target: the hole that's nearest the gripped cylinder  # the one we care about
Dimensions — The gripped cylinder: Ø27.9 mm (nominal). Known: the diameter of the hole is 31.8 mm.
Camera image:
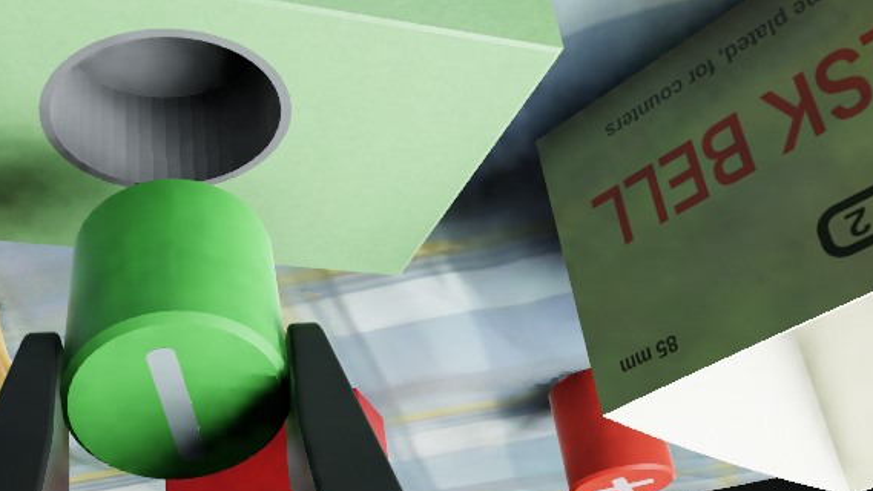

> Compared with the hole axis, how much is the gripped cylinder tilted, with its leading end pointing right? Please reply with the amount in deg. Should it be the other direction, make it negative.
0
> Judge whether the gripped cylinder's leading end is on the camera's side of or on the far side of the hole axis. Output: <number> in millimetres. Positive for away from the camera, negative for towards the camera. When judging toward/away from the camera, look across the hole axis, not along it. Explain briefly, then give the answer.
Leading end at (173, 259), hole at (167, 117)
Gap along the axis ≈ 15.9 mm
Pushed straight in, it lands at (170, 168)
Its miss has a component of 51.2 px away from the camera
Scale that way ≈ 4.32 px/mm
Offset = 51.2 / 4.32 = 11.9 mm
So: 11.9
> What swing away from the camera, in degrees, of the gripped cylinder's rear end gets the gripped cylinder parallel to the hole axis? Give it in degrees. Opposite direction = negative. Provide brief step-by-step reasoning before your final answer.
If it were straight, the gripped cylinder would be seen about 58° from end-on
It's seen about 36° from end-on
Its rear end leans 58 - 36 = 22° towards the camera, so its leading end points away from the camera
So: 22
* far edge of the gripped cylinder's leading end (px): (176, 334)
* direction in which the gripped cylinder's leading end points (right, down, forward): [-0.11, -0.62, 0.77]
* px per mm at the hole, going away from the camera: 4.6
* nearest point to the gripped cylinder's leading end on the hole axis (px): (170, 211)
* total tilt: 22°
